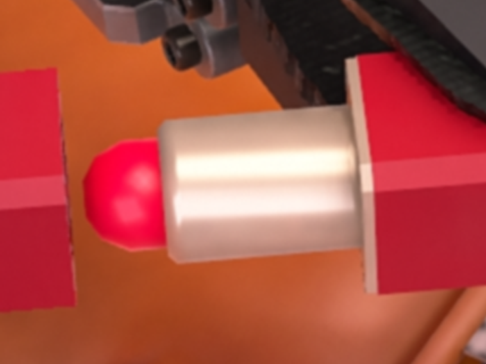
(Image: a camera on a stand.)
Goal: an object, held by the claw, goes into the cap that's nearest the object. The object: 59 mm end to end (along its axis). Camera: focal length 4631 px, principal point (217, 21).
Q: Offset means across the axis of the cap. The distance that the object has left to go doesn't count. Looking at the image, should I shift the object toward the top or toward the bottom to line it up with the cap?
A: Shift it toward the top of the image.
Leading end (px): (84, 199)
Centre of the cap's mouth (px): (66, 186)
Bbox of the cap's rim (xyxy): [60, 111, 73, 261]
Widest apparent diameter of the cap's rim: 151 px
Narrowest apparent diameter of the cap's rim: 3 px
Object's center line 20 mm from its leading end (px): (268, 183)
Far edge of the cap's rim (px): (68, 186)
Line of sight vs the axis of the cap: 89 deg
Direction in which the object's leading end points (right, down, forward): [-1.00, 0.09, -0.02]
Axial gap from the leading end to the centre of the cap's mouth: 1.9 mm
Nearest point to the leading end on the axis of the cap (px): (83, 185)
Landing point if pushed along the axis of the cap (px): (67, 200)
